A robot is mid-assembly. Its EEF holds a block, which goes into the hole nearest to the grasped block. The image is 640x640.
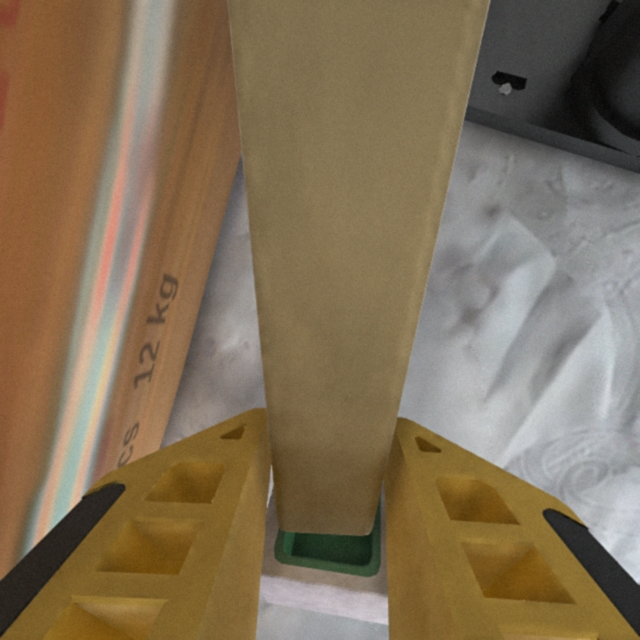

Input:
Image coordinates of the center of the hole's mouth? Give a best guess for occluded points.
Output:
(330, 514)

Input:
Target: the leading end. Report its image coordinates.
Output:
(325, 493)

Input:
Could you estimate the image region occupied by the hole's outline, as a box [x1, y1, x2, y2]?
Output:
[280, 472, 373, 567]

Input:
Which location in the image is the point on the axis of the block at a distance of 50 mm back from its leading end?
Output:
(332, 363)

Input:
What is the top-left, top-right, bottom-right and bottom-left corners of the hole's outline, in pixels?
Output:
(298, 472), (373, 480), (371, 567), (280, 554)

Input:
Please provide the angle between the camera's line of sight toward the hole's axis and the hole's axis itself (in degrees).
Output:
24°

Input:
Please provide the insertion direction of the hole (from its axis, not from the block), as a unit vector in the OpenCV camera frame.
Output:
[0.11, 0.82, 0.56]

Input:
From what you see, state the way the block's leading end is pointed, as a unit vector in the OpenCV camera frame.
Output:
[-0.02, 0.85, 0.52]

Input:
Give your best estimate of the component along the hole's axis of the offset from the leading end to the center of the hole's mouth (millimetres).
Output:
18.6 mm

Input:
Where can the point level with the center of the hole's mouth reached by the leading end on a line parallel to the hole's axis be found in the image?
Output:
(330, 521)

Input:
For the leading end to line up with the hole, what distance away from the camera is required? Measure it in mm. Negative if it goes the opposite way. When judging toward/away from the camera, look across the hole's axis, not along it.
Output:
+2.3

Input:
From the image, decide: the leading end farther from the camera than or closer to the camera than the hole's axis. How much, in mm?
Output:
closer, 2.3 mm

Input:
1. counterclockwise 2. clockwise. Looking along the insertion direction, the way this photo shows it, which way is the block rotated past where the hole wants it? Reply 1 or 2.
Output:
1

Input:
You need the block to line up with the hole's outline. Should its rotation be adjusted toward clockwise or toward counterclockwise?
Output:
It should be adjusted toward clockwise.

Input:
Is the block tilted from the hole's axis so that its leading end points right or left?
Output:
left

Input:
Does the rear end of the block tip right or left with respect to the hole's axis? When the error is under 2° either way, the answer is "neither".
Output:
right

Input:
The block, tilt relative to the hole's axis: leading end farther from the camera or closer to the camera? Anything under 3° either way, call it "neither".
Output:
neither
